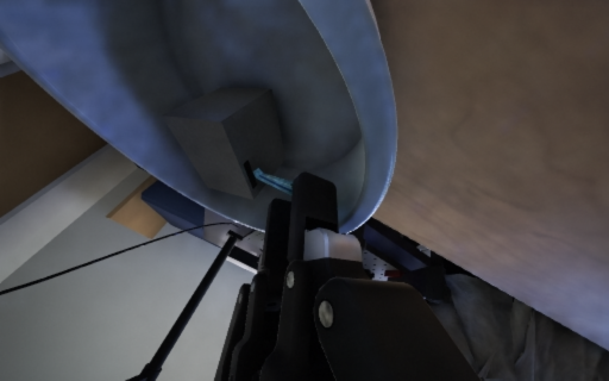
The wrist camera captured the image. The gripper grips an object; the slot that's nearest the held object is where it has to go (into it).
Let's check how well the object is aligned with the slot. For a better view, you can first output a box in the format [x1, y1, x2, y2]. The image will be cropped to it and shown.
[210, 100, 330, 220]
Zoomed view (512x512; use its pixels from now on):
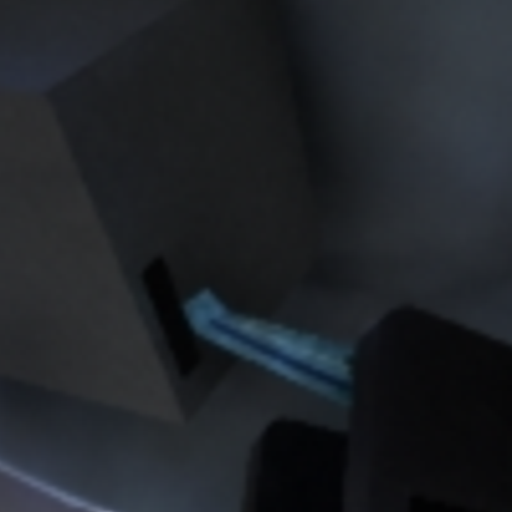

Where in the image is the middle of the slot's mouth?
(173, 320)

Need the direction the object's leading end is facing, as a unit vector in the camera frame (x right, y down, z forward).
[-0.88, -0.37, 0.30]

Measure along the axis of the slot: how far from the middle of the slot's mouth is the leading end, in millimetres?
3 mm

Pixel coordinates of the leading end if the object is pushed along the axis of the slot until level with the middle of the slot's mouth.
(170, 305)

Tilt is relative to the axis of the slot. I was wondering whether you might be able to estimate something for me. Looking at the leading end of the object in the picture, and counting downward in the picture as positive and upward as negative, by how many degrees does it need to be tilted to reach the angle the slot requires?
+10°

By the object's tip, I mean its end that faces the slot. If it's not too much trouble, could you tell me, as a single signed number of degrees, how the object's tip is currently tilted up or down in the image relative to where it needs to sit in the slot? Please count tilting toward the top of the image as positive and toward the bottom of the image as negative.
+10°
